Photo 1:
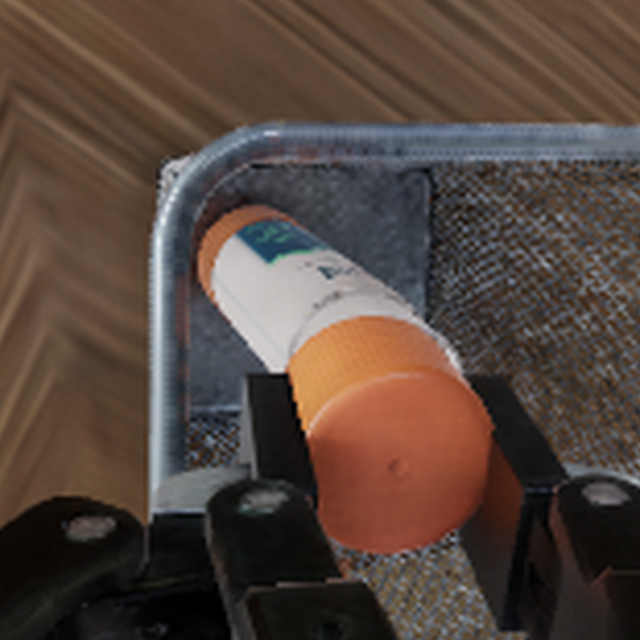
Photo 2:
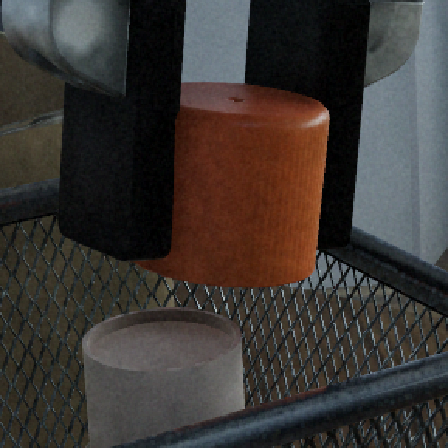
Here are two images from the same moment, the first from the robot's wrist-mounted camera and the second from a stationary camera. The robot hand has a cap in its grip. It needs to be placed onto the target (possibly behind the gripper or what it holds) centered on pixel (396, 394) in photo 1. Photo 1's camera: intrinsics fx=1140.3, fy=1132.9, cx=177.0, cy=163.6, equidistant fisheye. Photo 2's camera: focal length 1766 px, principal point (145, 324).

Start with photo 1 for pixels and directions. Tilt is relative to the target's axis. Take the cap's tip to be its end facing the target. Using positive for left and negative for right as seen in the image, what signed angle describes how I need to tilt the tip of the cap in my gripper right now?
9°

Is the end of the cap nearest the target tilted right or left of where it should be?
right

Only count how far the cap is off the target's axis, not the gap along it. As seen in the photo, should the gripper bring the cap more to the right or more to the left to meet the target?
It should bring it more to the right.

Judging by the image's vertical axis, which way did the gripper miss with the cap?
Up

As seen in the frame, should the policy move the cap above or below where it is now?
Below
